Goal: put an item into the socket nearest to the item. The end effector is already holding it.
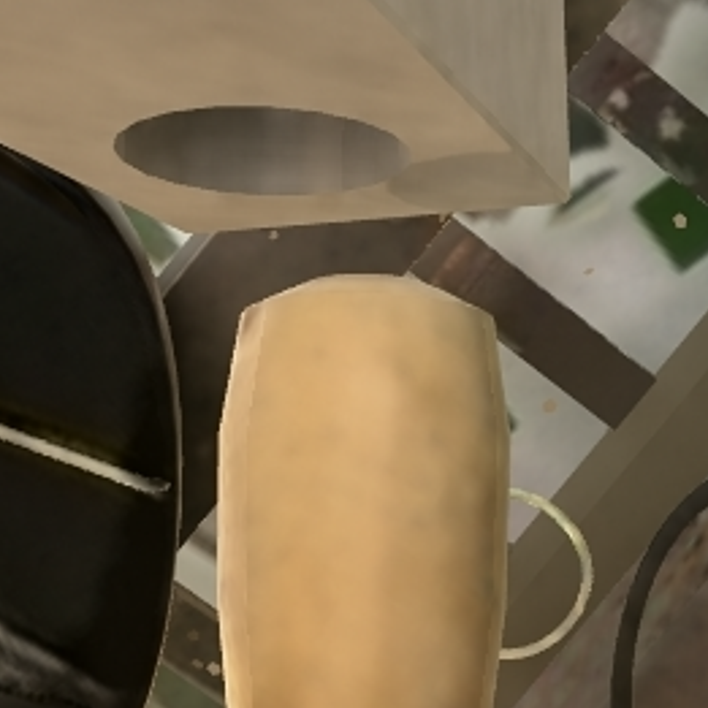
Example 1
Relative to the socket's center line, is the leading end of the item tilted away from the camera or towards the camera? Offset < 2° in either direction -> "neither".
neither

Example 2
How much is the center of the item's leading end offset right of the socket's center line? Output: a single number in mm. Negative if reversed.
8.8

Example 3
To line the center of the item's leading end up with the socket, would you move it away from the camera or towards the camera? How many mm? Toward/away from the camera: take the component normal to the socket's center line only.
2.3 mm towards

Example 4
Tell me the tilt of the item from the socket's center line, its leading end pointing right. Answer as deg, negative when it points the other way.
0.2

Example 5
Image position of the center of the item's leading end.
[368, 287]

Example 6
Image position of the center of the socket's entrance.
[263, 155]

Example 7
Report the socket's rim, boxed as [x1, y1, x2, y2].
[114, 106, 411, 195]

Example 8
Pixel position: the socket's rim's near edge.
[258, 106]

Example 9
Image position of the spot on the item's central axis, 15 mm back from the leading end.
[364, 483]

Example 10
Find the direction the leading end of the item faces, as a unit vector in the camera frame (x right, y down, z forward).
[0.03, -0.93, 0.36]

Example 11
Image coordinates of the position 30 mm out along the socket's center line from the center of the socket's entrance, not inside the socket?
[244, 549]

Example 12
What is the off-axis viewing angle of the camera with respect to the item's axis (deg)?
78.1

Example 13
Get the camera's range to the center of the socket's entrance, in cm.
11.1 cm

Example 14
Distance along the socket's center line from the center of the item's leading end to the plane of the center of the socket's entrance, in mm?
10.0 mm

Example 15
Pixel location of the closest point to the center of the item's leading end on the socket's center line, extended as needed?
[257, 277]

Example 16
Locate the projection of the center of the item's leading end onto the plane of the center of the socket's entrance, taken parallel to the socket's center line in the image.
[370, 167]

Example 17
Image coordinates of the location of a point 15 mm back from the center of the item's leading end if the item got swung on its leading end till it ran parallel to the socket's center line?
[364, 483]
